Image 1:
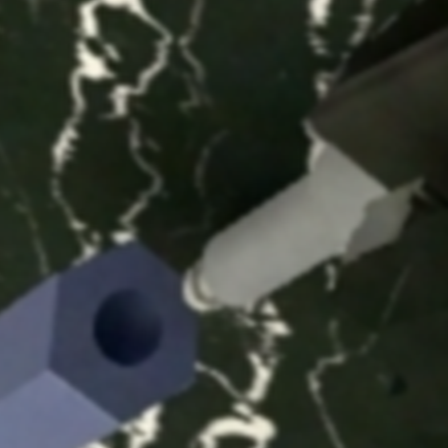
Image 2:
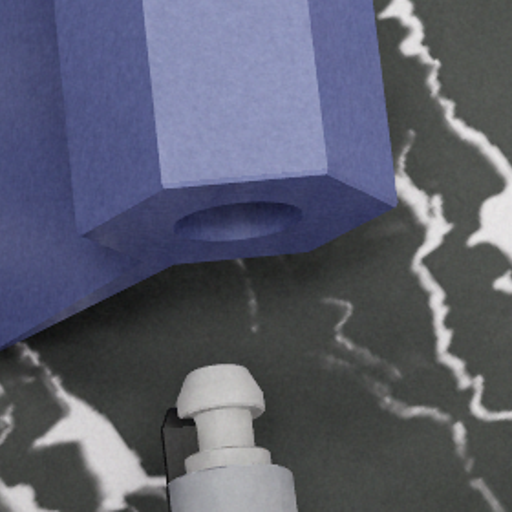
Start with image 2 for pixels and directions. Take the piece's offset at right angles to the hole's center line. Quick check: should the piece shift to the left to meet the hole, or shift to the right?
It should shift to the right.

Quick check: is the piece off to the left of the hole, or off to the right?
It's off to the left.

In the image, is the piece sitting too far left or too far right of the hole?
Left

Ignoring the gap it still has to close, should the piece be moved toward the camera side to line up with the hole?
Yes

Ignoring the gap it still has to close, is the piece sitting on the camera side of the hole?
No

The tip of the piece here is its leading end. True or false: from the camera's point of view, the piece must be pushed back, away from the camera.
False
